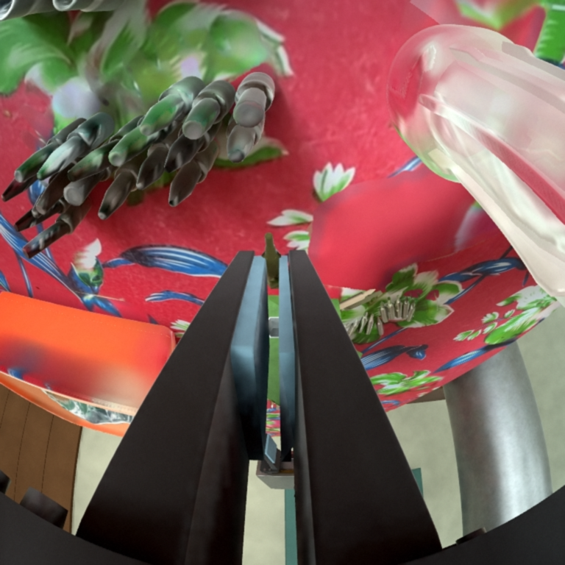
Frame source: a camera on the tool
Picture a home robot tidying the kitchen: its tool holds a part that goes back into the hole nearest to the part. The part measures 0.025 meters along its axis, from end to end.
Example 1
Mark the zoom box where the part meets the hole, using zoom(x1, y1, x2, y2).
zoom(170, 200, 340, 370)
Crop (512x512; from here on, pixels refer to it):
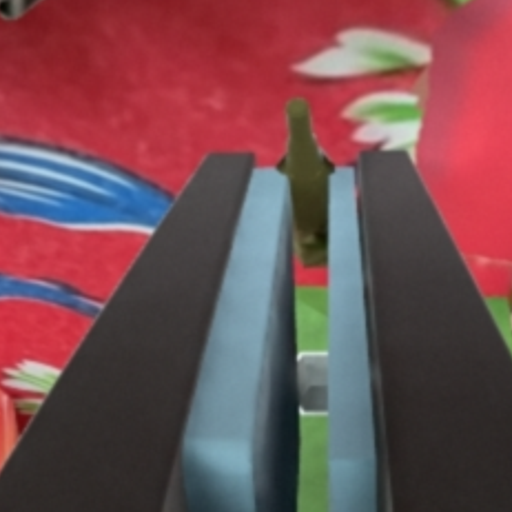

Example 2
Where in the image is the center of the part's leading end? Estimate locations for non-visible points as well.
(316, 252)

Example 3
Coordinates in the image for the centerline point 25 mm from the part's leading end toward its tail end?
(296, 105)

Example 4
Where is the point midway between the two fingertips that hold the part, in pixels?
(310, 314)

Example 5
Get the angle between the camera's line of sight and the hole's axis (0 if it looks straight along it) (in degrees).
17°

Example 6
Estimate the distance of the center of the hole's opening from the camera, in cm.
11.2 cm

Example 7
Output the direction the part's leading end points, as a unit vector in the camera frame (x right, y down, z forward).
[0.03, 0.42, 0.90]

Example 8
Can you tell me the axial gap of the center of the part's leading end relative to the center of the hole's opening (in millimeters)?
33.5 mm

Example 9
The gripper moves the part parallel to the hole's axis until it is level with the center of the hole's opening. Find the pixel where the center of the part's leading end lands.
(331, 358)

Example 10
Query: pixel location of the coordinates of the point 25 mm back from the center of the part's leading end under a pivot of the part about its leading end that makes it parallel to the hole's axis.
(295, 103)

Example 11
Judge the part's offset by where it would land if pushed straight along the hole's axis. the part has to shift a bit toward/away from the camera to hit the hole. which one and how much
toward, 3.3 mm

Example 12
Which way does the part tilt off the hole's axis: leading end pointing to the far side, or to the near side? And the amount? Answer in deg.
0°

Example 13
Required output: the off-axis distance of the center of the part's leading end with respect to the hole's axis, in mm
3.7 mm
